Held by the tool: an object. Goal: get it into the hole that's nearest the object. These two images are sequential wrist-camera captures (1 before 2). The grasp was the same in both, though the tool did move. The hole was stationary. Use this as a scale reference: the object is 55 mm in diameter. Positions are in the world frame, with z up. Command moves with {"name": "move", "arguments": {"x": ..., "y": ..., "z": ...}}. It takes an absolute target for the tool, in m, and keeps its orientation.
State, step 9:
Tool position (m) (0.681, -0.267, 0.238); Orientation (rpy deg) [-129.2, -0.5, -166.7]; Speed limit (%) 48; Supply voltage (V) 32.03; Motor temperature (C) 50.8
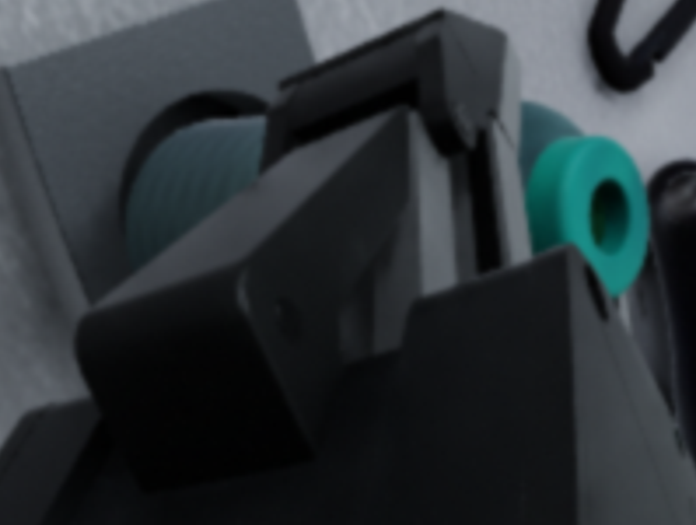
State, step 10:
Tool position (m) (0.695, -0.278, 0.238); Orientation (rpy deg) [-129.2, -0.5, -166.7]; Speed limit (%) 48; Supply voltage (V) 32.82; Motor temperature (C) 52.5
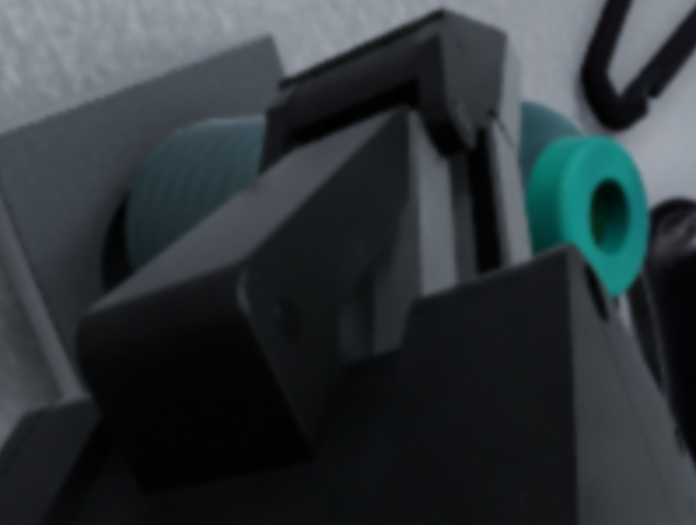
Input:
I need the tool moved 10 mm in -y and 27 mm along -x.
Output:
{"name": "move", "arguments": {"x": 0.668, "y": -0.288, "z": 0.238}}
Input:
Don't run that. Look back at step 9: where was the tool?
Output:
(0.681, -0.267, 0.238)
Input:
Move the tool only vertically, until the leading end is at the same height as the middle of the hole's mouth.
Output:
{"name": "move", "arguments": {"x": 0.695, "y": -0.278, "z": 0.228}}
